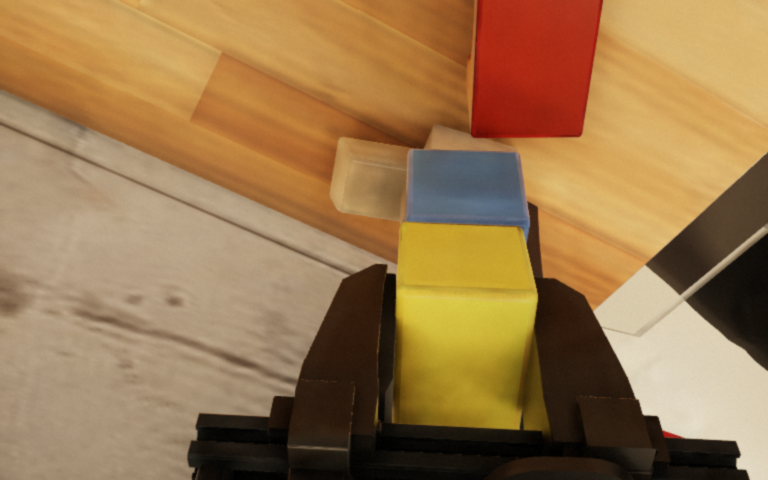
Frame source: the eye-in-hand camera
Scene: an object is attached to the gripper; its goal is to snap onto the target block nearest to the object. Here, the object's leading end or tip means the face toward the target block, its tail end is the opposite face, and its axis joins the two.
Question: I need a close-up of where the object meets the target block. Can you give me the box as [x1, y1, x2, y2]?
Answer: [260, 130, 610, 480]
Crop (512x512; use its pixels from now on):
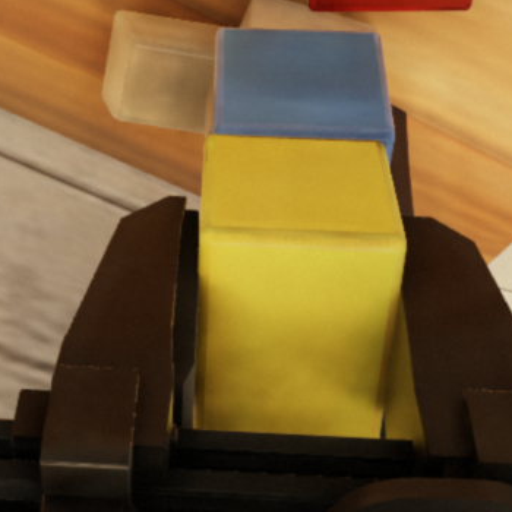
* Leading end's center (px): (282, 288)
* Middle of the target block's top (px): (291, 265)
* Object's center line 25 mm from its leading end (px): (287, 389)
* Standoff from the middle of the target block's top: 5.5 mm
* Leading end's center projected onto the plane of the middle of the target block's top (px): (281, 265)

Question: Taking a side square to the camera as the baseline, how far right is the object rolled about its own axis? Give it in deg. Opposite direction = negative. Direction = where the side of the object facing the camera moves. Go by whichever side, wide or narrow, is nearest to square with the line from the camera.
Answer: +6

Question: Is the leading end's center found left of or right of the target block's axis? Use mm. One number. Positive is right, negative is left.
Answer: -1.7

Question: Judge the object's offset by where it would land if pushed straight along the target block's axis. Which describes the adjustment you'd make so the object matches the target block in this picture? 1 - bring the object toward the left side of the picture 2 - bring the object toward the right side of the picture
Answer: 2

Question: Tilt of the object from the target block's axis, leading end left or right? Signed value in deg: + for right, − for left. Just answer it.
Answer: 0

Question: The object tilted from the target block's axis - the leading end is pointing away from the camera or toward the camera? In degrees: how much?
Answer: Away, 11°

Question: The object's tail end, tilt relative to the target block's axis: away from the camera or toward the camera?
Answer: Toward

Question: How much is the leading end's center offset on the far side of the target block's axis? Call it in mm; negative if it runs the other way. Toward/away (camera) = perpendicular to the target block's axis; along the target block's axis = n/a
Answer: -0.2

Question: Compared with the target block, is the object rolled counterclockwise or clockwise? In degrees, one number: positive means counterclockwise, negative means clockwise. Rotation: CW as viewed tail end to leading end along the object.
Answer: +1
